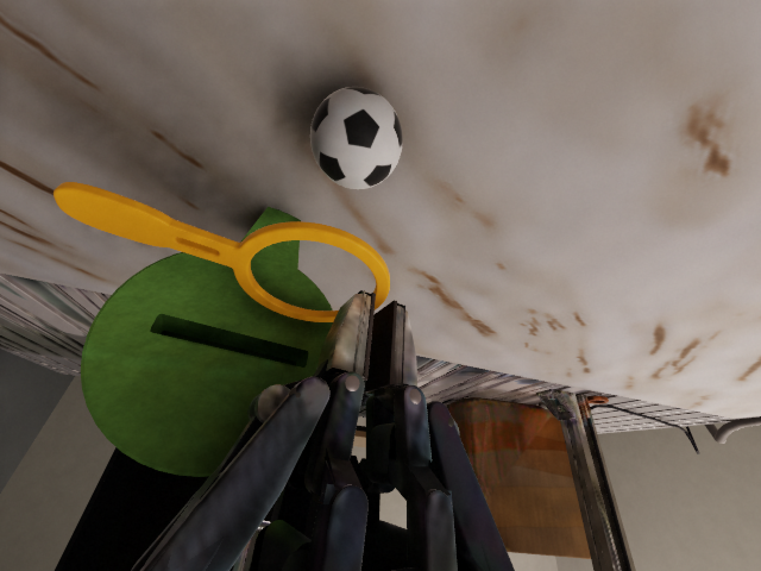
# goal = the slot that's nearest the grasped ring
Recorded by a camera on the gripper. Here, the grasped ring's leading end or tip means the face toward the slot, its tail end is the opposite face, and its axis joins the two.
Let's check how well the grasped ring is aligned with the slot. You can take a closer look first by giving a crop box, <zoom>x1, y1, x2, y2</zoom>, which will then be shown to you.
<zoom>90, 80, 450, 440</zoom>
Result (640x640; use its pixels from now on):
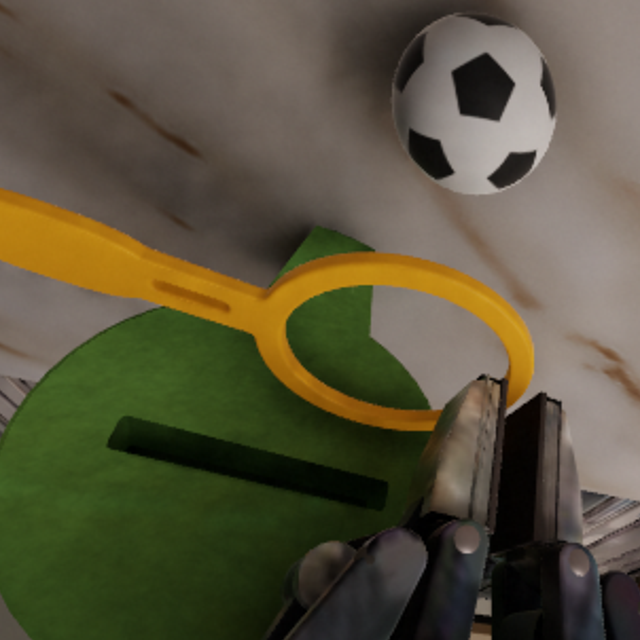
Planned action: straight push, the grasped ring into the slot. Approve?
No. Swing the grasped ring's tail end 5° towards the camera, pivoting on its leading end. Shift the grasped ring 14.1 mm left and 22.1 mm towards the camera. Then guide it straight in.
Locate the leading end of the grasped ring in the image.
(360, 417)
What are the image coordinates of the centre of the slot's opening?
(262, 466)
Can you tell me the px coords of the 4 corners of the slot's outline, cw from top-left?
(122, 414), (390, 482), (383, 512), (104, 447)
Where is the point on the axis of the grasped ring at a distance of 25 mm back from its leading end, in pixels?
(391, 371)
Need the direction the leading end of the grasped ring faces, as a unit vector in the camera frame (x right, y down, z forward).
[-0.50, 0.50, 0.71]
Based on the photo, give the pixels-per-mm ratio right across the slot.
4.3
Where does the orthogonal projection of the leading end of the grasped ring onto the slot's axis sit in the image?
(264, 463)
